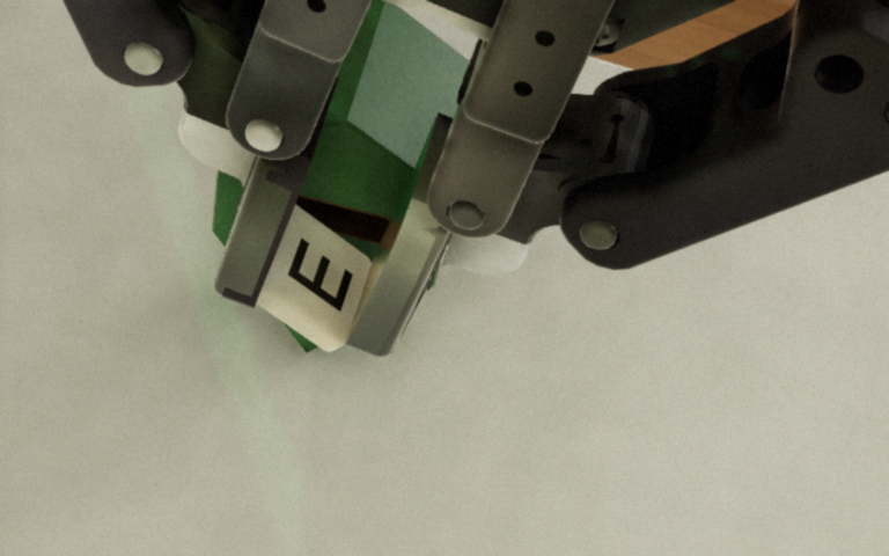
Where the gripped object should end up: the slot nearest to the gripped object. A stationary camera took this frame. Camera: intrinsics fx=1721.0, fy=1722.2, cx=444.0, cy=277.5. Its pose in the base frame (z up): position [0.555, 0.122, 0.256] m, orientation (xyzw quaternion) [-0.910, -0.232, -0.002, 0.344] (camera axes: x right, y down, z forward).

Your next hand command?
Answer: Turn the gripped object 32° counterclockwise, as seen from its tail end. Then push it straight in.
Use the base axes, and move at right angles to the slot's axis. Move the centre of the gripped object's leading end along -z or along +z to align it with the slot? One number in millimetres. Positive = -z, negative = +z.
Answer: 0.1
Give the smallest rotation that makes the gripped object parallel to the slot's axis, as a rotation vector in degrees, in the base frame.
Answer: [-1, 0, 2]
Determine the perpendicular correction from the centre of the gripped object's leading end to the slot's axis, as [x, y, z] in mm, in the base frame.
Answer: [0.0, 0.0, -0.1]
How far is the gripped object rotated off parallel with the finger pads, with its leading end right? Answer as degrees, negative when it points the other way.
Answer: 0
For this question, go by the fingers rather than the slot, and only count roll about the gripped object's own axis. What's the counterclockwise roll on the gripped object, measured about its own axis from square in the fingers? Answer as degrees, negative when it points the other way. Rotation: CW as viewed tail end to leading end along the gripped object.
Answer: -23
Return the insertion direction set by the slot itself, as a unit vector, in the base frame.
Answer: [-0.25, 0.97, 0.00]
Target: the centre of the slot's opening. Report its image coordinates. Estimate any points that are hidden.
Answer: [329, 217]
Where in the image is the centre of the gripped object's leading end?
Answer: [324, 233]
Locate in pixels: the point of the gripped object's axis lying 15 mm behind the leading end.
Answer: [300, 302]
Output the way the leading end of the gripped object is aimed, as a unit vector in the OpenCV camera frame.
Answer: [0.21, -0.75, 0.63]
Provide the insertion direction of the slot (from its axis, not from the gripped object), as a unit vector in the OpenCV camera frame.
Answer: [0.19, -0.74, 0.65]
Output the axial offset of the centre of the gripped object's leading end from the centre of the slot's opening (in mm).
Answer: 3.9 mm
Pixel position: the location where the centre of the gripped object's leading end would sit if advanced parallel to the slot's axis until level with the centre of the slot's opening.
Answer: [329, 216]
